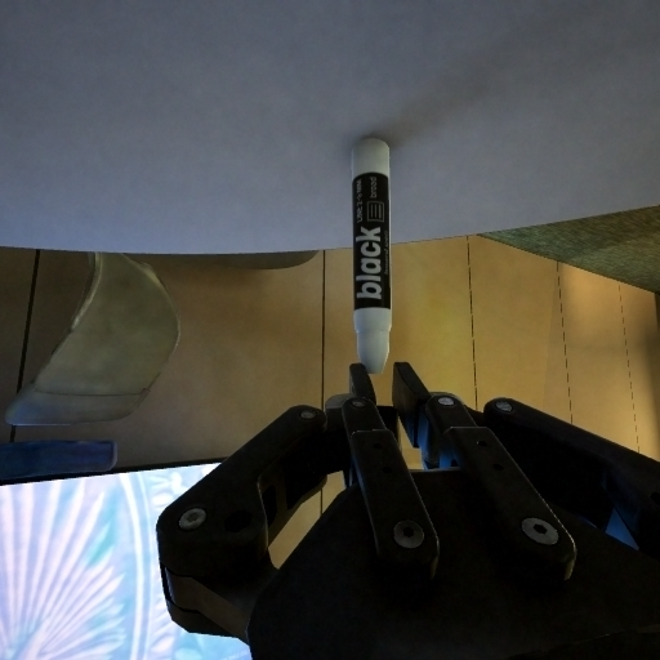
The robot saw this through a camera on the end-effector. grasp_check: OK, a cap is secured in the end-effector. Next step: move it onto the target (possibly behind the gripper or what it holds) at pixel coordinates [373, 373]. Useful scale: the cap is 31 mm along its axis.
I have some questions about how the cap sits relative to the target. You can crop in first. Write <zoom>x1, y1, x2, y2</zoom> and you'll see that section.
<zoom>330, 340, 460, 470</zoom>
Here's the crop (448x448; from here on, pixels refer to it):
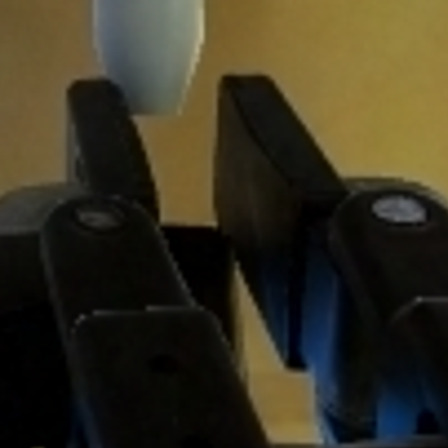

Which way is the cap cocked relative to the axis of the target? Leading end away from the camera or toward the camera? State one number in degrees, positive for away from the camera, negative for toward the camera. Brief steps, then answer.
If it were straight, the cap would be seen about 94° from end-on
It's seen about 98° from end-on
Its rear end leans 98 - 94 = 4° away from the camera, so its leading end points toward the camera
Final answer: -4

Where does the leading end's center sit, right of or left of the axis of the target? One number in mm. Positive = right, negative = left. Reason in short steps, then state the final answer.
Leading end at [173, 231], target at [149, 115]
Gap along the axis ≈ 15.1 mm
Pushed straight on, it lands at [171, 116]
Its miss has a component of 21.9 px right
Scale that way ≈ 7.63 px/mm
Offset = 21.9 / 7.63 = 2.9 mm
Final answer: +2.9
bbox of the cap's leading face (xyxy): [114, 223, 233, 241]
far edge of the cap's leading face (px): [173, 223]
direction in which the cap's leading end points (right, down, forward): [-0.01, -1.00, 0.07]
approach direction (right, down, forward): [0.00, -0.99, 0.15]
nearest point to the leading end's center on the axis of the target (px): [151, 234]
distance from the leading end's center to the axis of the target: 5.7 mm
